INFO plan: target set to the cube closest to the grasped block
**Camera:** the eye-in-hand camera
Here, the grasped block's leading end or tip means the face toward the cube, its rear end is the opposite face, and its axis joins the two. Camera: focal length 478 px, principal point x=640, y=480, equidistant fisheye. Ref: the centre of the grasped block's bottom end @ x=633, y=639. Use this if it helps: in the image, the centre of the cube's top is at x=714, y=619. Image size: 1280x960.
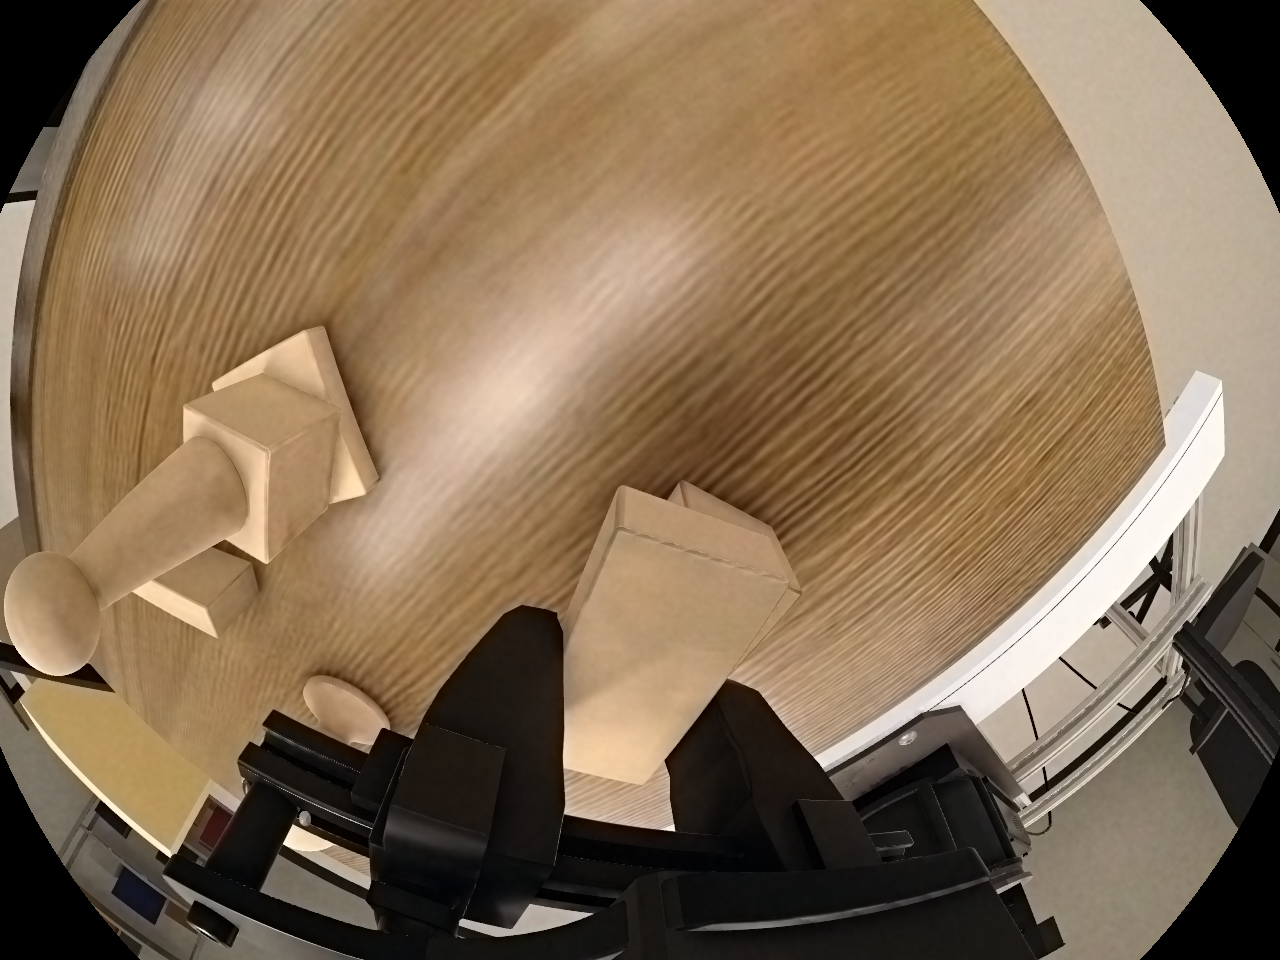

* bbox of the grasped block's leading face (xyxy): [526, 482, 772, 737]
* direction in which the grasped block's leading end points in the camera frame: [-0.02, -0.40, 0.92]
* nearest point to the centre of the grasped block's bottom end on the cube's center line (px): x=721, y=652
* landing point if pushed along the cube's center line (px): x=633, y=606

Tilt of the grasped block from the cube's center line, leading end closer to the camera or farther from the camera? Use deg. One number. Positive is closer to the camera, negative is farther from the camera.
-1

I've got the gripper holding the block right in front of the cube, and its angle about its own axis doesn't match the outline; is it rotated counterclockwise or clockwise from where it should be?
It's rotated 7° counterclockwise from where it should be.

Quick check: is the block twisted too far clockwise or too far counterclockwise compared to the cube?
counterclockwise

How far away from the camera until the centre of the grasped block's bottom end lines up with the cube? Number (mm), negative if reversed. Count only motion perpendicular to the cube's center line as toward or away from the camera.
6.3

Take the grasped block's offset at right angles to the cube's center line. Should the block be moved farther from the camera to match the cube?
Yes

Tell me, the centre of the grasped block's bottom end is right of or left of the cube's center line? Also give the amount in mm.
left, 17.1 mm

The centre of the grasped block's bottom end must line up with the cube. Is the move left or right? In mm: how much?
right, 17.1 mm

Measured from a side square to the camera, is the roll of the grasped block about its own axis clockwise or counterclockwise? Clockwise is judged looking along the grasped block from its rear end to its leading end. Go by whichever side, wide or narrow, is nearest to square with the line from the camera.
clockwise
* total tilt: 1°
